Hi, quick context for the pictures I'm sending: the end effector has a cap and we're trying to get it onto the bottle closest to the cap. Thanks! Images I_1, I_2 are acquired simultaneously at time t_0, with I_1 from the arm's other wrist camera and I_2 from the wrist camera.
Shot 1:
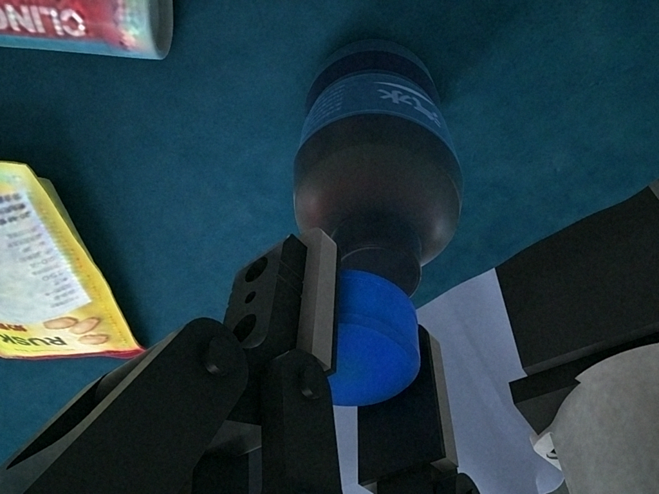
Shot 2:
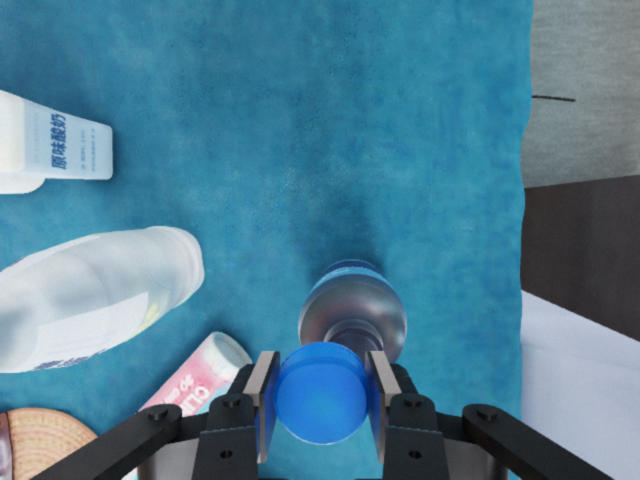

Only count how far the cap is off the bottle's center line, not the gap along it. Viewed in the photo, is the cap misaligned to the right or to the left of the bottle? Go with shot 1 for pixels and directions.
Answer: Left

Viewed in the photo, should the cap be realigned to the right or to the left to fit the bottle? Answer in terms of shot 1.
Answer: Right

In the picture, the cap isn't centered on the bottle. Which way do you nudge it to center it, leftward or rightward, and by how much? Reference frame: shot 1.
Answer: Rightward, 6.8 mm

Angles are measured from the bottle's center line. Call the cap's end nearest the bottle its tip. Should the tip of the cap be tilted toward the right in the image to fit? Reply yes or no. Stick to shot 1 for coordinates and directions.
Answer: yes

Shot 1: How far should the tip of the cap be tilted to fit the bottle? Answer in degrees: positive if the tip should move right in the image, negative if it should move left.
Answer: +2°

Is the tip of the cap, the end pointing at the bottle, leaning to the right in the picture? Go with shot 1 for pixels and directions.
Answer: No

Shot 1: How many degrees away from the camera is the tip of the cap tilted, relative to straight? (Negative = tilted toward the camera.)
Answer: -3°

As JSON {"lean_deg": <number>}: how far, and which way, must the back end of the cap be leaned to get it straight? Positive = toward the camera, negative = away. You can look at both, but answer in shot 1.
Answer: {"lean_deg": 3}

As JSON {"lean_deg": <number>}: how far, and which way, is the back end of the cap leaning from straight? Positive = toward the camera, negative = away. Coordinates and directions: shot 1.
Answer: {"lean_deg": -3}

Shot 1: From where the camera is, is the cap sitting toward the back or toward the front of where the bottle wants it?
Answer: front

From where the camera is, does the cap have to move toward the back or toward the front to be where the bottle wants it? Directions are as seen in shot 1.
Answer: back
